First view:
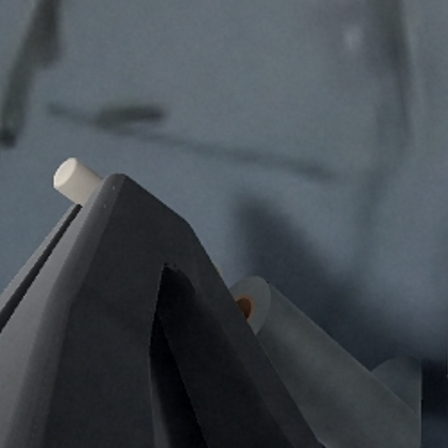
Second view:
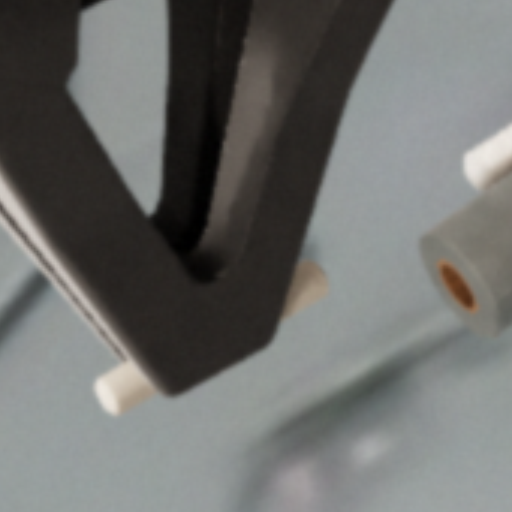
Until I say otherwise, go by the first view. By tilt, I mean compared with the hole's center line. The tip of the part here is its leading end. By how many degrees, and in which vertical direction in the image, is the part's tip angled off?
3° up
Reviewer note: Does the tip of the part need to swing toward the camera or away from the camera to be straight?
The tip needs to swing 5° toward the camera.
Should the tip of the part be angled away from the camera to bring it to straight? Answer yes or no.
no
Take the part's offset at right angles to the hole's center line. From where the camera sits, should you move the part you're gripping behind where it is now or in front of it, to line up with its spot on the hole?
Behind
